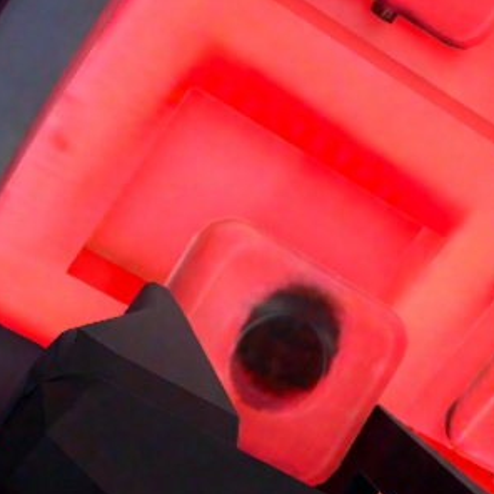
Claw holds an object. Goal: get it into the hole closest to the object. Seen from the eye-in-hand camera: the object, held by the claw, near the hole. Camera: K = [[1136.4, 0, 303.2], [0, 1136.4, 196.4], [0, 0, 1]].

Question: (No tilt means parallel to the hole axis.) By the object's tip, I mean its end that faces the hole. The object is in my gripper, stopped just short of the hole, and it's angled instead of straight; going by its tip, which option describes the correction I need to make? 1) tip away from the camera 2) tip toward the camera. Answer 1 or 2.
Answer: 2

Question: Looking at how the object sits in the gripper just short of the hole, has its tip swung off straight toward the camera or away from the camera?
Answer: Its tip has swung 16.2° away from the camera.

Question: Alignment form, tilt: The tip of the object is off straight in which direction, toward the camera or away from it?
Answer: The tip is off straight by 16.2° away from the camera.

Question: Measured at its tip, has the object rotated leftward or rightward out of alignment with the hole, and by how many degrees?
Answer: Leftward, 11.5°

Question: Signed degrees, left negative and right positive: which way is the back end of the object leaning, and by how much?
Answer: +11.5°

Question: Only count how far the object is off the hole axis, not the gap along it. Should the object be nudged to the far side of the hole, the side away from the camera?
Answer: Yes

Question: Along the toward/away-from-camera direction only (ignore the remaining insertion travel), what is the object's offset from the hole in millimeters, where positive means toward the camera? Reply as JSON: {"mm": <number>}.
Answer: {"mm": 3.1}

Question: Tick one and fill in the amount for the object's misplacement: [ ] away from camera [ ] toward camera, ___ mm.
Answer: Toward camera, 3.1 mm
